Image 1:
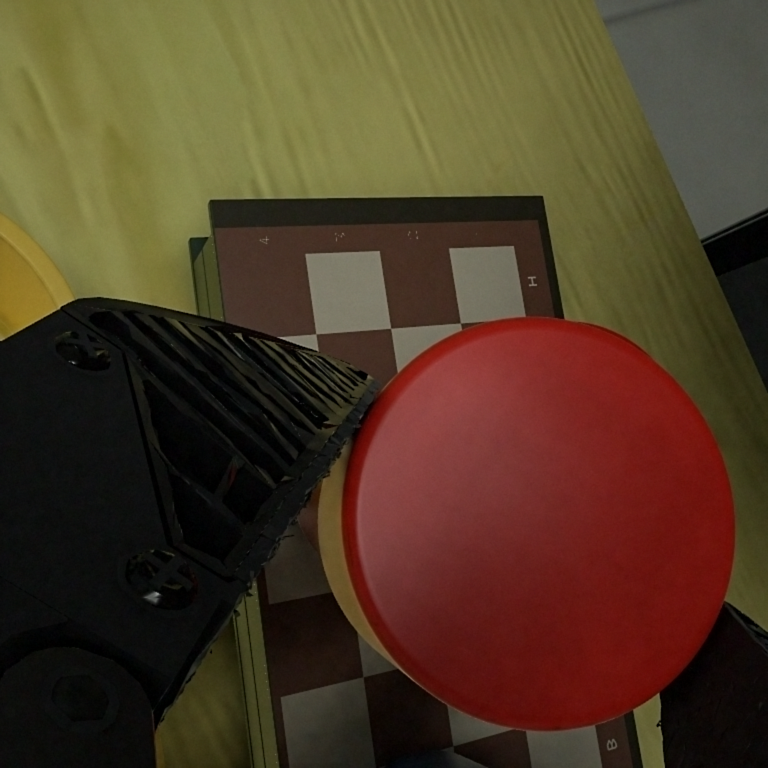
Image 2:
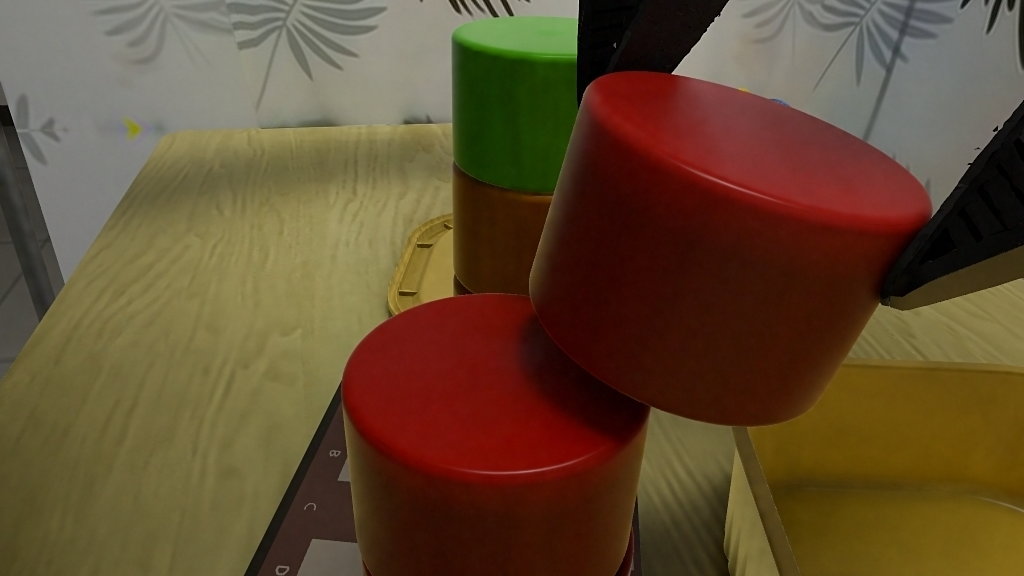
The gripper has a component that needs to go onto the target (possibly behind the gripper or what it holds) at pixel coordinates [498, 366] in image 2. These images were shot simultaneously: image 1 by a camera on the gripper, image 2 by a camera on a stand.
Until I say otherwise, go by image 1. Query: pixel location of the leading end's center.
x=474, y=521
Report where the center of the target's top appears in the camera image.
x=589, y=456
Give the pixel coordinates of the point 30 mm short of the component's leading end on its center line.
x=532, y=516
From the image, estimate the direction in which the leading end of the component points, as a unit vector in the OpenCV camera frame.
[-0.17, 0.17, 0.97]
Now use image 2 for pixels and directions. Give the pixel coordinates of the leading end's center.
x=672, y=324
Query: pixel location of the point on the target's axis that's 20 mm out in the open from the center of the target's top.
x=501, y=266
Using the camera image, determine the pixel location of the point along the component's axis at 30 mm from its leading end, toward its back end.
x=739, y=172
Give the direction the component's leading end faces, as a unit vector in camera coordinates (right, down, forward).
[-0.24, 0.82, 0.52]
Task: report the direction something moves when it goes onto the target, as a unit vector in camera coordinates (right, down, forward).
[-0.03, 0.87, 0.50]
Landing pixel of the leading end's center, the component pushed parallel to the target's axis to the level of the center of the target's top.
x=667, y=354
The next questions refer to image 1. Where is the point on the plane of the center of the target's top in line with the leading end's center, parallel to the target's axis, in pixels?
x=457, y=522
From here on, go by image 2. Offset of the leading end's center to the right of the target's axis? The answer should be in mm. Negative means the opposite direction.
29.9
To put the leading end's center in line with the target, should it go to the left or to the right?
left
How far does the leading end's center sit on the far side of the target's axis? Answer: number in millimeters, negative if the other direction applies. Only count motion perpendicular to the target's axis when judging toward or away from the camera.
9.5
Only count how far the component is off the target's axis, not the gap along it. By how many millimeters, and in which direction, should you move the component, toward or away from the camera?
9.5 mm toward the camera
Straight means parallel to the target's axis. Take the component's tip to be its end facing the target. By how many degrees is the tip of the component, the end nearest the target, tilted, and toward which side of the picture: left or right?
12.1° to the left
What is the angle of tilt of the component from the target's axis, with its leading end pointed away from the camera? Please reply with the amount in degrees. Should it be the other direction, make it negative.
0.6
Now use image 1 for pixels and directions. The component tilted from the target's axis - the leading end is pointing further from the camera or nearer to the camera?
further
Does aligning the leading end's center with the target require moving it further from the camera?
yes
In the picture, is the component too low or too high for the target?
It's too low in the picture.
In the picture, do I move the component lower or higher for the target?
Move it higher in the picture.
